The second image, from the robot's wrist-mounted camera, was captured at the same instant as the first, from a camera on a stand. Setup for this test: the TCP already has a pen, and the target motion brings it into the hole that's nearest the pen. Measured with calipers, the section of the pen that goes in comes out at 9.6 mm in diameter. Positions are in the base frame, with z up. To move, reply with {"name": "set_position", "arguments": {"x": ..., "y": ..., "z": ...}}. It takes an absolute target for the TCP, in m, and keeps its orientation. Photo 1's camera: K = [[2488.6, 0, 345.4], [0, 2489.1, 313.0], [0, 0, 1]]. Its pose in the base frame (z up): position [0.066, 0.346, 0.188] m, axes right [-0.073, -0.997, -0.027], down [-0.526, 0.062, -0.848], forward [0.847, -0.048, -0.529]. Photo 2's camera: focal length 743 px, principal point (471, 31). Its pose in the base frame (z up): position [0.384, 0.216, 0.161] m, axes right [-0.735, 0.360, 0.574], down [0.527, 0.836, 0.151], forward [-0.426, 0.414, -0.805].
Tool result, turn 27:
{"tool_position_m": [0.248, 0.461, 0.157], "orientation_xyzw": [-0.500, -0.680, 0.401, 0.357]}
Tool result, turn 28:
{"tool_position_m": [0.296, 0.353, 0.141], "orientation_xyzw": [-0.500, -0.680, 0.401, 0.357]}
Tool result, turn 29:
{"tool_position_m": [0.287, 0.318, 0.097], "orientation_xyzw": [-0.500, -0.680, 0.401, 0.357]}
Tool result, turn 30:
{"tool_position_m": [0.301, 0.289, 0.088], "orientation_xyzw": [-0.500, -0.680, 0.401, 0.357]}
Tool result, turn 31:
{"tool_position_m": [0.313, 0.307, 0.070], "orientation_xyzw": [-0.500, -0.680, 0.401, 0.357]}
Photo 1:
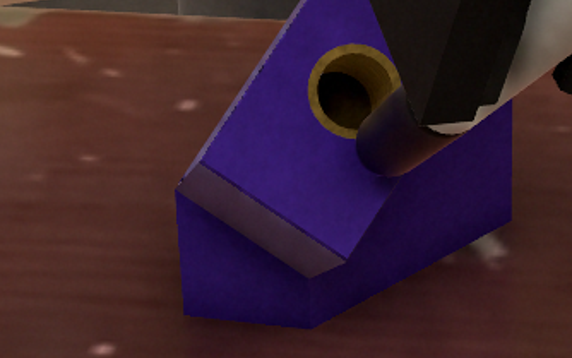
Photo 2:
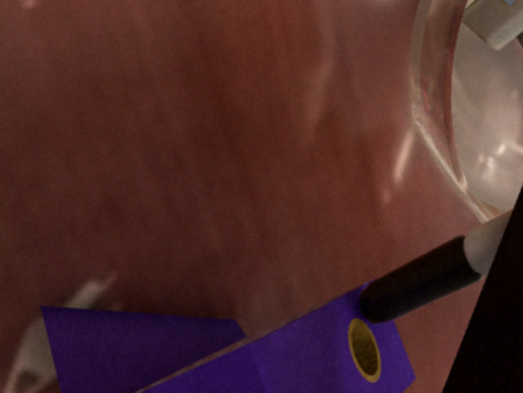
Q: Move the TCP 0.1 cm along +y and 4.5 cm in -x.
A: {"name": "set_position", "arguments": {"x": 0.268, "y": 0.308, "z": 0.070}}

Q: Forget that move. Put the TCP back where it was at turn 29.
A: {"name": "set_position", "arguments": {"x": 0.287, "y": 0.318, "z": 0.097}}

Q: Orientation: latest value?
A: [-0.500, -0.680, 0.401, 0.357]
